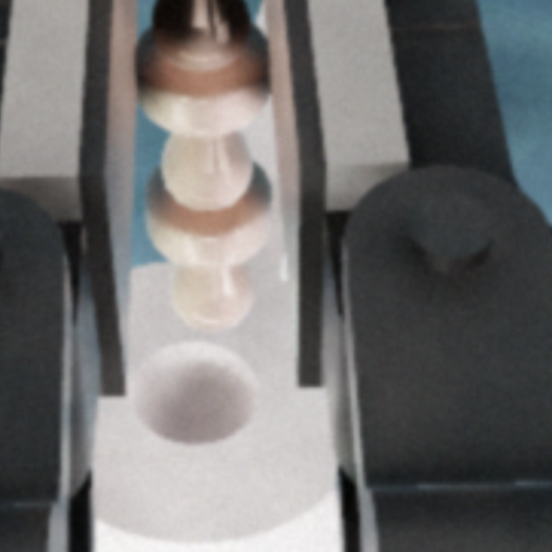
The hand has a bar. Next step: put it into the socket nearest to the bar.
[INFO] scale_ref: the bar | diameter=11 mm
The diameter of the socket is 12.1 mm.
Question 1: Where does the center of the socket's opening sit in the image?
[194, 392]

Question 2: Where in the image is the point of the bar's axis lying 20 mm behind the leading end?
[206, 155]

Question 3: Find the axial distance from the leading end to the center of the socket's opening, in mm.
9.8

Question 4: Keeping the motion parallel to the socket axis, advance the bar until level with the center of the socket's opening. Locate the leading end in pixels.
[210, 375]

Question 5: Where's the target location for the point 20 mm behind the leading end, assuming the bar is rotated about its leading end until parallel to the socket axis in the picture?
[219, 153]

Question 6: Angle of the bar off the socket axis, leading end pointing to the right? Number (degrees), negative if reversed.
+3

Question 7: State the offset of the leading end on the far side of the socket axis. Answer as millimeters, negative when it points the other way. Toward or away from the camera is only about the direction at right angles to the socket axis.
+2.0

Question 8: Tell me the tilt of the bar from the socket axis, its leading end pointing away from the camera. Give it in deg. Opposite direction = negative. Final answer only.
+1
